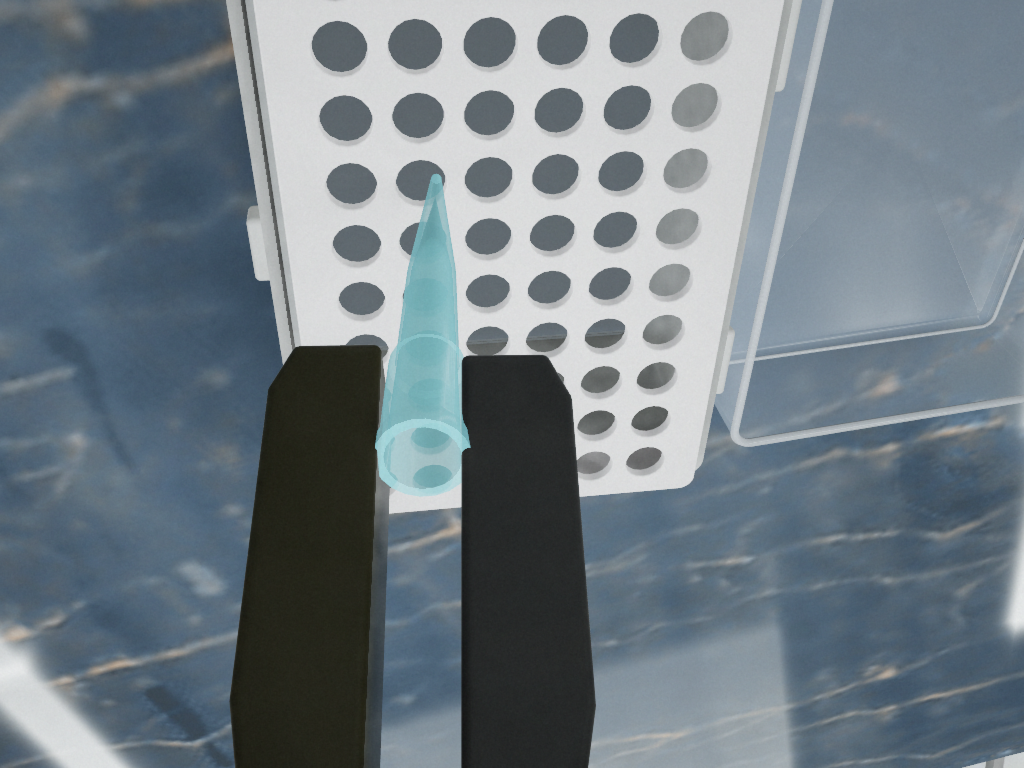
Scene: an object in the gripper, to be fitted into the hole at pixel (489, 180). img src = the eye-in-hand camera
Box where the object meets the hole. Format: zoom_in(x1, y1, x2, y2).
zoom_in(340, 70, 570, 300)
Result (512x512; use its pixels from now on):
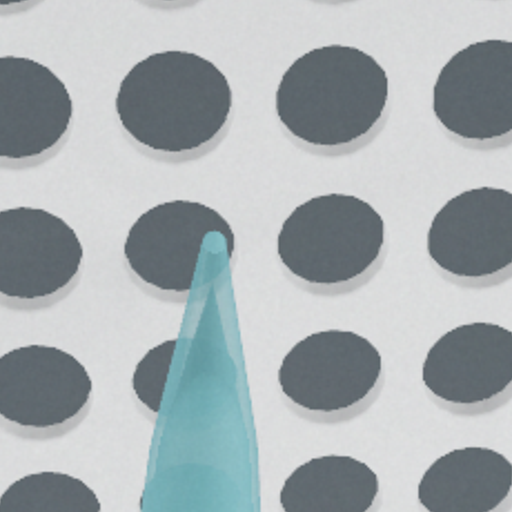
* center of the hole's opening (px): (333,246)
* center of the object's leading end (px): (214,242)
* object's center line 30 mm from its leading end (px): (204,440)
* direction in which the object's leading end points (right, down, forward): [-0.05, -0.55, 0.83]
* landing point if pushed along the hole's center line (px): (214,240)
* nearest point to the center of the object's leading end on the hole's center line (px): (333,248)
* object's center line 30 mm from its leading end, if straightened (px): (256,476)
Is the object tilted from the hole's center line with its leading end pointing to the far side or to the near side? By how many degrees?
far side, 6 degrees
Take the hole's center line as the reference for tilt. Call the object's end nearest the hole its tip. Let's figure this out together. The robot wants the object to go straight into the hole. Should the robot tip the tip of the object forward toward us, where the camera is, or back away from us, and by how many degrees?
Forward toward us, 6 degrees.
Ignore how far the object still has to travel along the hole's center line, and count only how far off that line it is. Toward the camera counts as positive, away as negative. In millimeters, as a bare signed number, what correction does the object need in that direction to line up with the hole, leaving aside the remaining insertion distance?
-2
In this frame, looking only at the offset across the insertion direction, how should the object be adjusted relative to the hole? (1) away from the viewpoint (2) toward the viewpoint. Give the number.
1
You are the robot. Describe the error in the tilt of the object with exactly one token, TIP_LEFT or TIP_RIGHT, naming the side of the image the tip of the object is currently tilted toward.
TIP_RIGHT
